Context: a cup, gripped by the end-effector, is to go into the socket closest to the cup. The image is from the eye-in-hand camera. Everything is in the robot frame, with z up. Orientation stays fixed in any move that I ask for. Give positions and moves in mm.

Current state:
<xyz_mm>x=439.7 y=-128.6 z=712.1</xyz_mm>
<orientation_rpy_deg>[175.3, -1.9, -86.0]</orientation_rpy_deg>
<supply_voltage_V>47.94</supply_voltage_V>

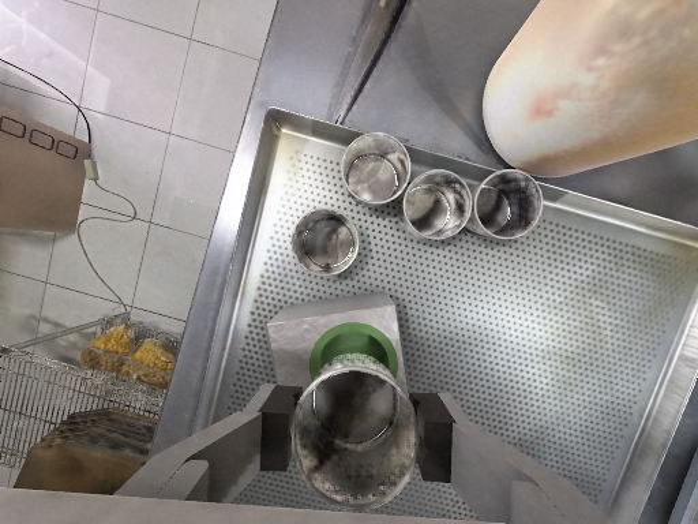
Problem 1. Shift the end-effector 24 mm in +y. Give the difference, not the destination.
x=0.0 y=24.0 z=0.0
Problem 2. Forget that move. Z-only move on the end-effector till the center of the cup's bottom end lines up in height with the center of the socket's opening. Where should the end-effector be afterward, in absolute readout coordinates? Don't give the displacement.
x=439.7 y=-128.6 z=683.4
